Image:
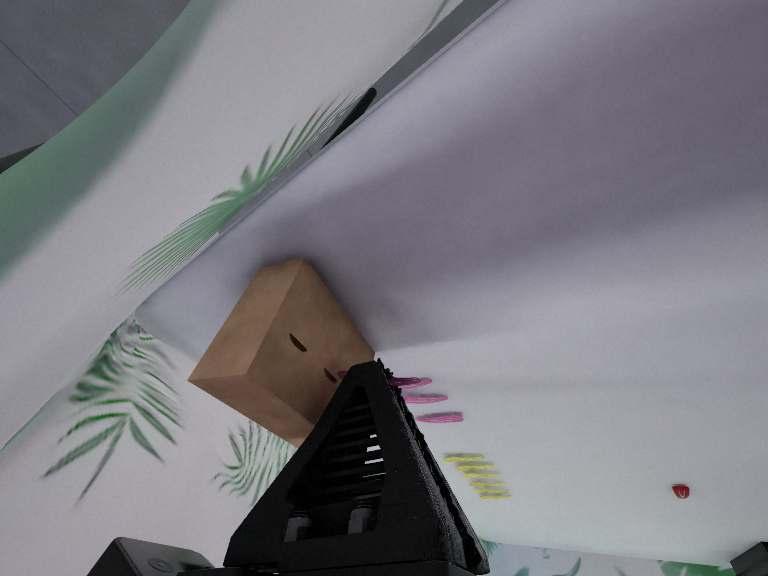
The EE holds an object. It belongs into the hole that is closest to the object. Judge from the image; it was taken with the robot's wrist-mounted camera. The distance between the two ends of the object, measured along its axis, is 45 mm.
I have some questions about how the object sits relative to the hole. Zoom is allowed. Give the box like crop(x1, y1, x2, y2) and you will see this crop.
crop(290, 300, 430, 440)
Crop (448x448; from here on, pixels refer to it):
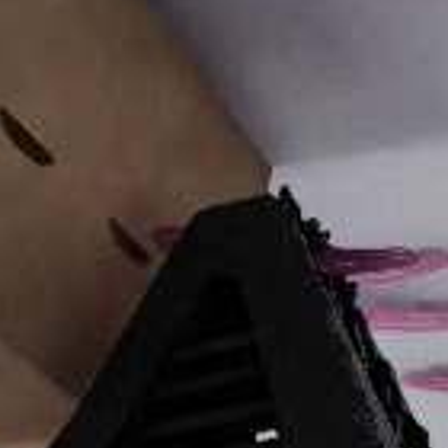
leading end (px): (156, 245)
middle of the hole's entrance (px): (129, 245)
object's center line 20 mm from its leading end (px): (262, 253)
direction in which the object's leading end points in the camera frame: [-0.88, 0.08, 0.47]
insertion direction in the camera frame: [-0.91, 0.18, 0.36]
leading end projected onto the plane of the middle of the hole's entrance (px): (135, 247)
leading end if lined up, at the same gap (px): (150, 243)

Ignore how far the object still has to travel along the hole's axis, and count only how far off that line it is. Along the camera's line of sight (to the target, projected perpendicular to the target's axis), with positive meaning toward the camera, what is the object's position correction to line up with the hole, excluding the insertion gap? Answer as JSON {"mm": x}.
{"mm": 2}

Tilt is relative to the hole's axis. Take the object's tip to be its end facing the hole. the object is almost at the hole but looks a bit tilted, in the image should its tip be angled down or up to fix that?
its tip should be angled down.

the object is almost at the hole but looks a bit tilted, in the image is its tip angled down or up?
its tip is angled up.

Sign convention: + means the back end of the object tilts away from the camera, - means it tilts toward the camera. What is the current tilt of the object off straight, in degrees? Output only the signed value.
-4.5
